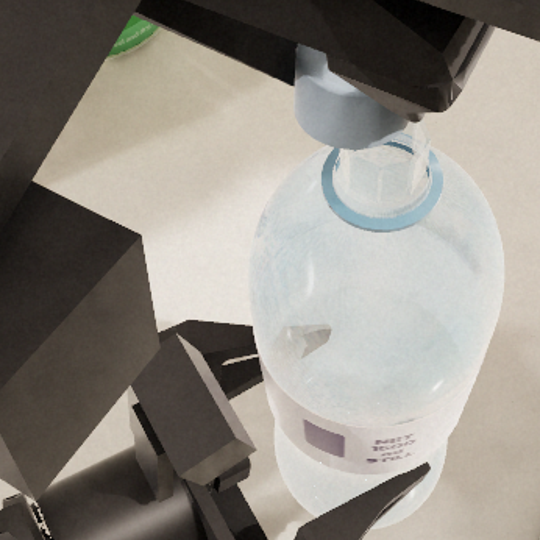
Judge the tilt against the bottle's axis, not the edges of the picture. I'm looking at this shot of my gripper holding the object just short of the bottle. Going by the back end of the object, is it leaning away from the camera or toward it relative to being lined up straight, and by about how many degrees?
Away from the camera, 6°
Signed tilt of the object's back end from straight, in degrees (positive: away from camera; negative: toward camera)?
+6°
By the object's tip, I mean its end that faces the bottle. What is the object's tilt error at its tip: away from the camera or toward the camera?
The tip is off by 6° toward the camera.
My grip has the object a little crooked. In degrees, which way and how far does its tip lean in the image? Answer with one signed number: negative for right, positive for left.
2°
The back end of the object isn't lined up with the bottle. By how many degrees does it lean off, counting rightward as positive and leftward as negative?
+2°
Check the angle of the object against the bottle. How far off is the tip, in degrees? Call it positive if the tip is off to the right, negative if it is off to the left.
-2°
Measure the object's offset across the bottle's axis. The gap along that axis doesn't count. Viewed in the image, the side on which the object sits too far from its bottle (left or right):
Left
